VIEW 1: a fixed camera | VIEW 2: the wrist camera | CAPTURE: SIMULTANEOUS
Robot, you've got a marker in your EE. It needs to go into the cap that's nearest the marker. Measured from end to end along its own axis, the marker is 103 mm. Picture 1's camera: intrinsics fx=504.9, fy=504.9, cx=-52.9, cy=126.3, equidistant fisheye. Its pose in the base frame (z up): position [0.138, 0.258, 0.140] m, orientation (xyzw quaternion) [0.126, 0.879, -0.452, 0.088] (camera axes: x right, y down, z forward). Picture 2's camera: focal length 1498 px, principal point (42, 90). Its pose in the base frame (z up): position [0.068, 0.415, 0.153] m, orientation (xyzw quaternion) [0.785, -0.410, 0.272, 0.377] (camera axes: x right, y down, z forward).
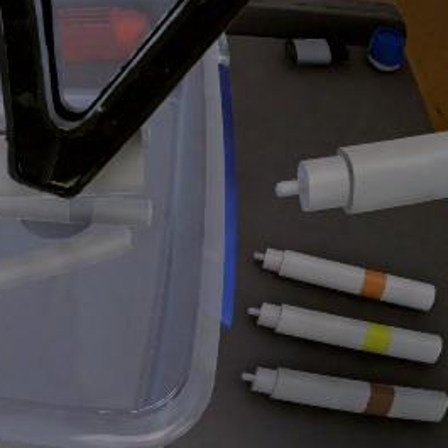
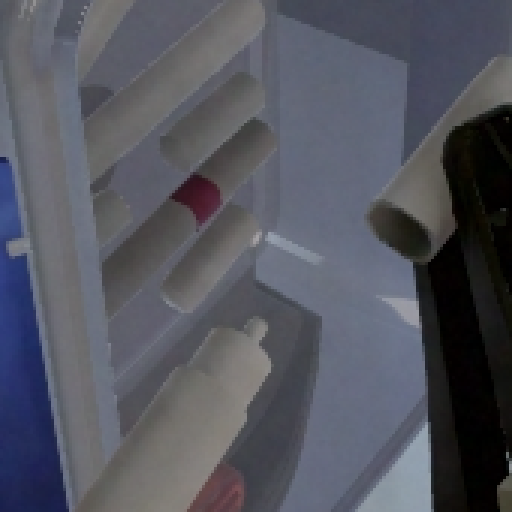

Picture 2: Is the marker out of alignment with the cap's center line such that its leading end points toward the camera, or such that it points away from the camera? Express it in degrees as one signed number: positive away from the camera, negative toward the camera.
5

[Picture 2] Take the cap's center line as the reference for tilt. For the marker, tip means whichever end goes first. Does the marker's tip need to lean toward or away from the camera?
It needs to lean toward the camera.

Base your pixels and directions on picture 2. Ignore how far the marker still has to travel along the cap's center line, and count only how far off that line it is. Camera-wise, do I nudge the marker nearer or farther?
farther

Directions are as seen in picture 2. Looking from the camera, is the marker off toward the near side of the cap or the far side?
Near side
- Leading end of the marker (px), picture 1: (275, 190)
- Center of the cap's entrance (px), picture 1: (142, 159)
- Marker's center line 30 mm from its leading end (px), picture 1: (401, 171)
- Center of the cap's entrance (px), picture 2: (400, 232)
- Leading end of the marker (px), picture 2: (262, 320)
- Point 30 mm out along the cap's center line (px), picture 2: (291, 367)
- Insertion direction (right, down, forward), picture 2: [0.65, -0.64, 0.42]
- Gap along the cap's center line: 28.2 mm
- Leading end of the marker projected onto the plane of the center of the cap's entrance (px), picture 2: (366, 195)
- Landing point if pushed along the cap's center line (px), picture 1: (143, 199)
